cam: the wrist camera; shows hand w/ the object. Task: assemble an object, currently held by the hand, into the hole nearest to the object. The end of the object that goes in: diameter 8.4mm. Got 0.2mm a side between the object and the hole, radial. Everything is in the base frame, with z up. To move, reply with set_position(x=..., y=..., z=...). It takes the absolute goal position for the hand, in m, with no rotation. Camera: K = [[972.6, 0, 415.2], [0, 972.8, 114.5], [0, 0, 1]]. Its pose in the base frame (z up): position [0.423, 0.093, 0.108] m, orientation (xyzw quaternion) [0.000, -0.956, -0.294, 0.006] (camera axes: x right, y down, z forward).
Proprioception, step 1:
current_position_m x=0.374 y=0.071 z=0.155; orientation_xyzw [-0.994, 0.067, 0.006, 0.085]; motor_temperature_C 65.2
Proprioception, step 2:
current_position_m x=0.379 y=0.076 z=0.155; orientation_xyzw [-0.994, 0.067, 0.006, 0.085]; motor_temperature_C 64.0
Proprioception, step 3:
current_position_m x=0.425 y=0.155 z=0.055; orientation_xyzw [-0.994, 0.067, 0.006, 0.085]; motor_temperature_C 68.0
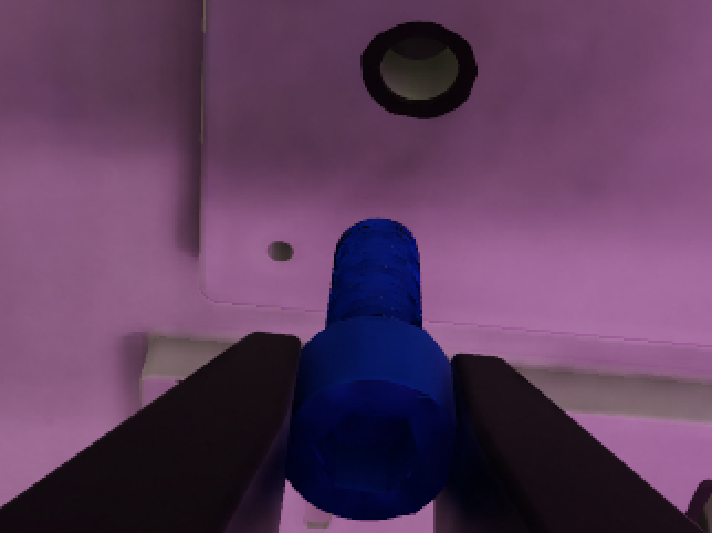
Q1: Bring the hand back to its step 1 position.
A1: set_position(x=0.374, y=0.071, z=0.155)

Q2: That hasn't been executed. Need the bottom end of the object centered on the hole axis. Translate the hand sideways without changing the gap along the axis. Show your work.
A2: Now at x=0.425 y=0.155 z=0.055
Move by x=-0.004 y=-0.008 z=0.000
x: 0.425 - 0.004 = 0.421
y: 0.155 - 0.008 = 0.147
z: 0.055 + 0.000 = 0.055
So: set_position(x=0.421, y=0.147, z=0.055)
